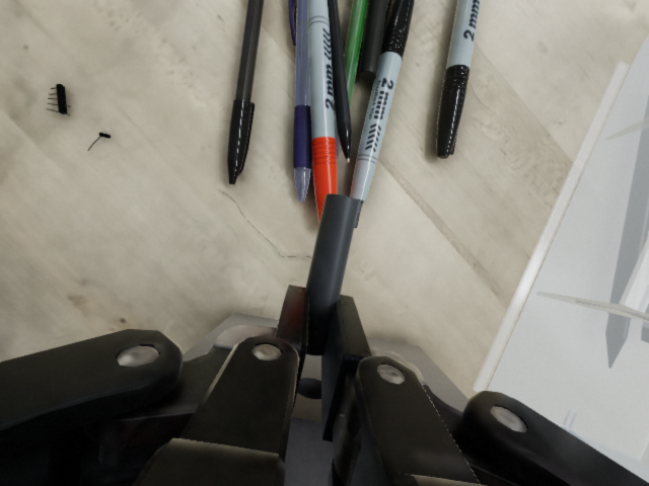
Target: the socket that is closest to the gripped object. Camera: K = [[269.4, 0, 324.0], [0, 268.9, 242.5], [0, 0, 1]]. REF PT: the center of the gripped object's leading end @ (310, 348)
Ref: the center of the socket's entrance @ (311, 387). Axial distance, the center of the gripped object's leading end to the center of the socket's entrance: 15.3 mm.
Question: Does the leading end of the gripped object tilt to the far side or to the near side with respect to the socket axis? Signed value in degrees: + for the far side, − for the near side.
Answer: -1
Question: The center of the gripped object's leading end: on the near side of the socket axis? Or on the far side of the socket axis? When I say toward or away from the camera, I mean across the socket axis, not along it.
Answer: Near side
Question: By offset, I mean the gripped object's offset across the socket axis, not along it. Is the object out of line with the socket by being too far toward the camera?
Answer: Yes
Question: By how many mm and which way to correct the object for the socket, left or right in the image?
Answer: 3 mm right
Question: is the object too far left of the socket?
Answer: yes
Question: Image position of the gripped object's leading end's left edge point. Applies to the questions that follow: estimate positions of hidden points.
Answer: (293, 344)
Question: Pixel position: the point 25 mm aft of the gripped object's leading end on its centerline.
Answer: (326, 272)
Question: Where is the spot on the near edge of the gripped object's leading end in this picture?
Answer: (309, 355)
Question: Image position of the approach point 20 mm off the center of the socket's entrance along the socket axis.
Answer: (322, 330)
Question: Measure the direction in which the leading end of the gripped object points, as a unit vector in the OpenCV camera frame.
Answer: [-0.21, 0.98, 0.00]
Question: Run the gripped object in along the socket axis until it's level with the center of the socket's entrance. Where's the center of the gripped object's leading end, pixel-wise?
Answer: (301, 394)
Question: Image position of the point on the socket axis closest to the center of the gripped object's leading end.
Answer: (320, 344)
